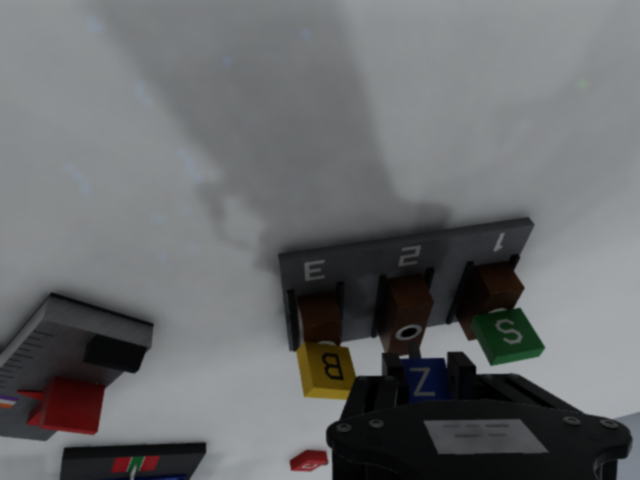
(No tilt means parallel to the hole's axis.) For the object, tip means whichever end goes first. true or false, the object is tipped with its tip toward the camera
false

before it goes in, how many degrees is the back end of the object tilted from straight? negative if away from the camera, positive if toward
+4°

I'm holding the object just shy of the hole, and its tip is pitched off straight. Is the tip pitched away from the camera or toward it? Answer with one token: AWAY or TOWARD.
AWAY

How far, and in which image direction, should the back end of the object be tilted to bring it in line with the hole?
9° to the right

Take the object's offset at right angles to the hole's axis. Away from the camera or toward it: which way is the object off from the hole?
away
